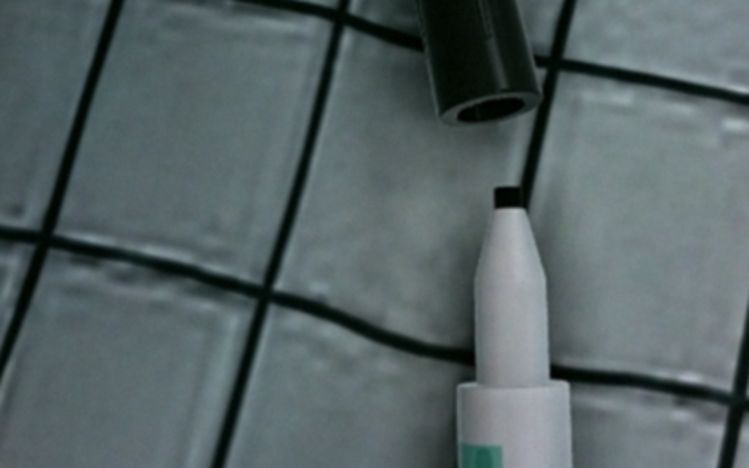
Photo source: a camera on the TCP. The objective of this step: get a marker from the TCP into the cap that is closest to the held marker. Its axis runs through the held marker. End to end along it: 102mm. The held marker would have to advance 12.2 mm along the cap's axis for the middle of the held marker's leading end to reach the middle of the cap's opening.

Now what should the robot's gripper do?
Swing the marker's back end 11° right, pivoting on its leading end. Move the marker 1.7 mm away from the camera. Then slide it straight in.

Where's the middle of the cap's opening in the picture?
(490, 110)

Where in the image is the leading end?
(507, 188)

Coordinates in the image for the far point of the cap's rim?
(492, 119)

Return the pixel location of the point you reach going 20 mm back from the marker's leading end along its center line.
(511, 330)

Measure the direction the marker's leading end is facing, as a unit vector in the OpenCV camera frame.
[-0.03, -0.99, 0.16]

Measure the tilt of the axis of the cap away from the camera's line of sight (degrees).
74

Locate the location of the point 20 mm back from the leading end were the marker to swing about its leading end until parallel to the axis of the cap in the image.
(538, 326)

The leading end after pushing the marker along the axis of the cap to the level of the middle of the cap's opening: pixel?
(489, 107)
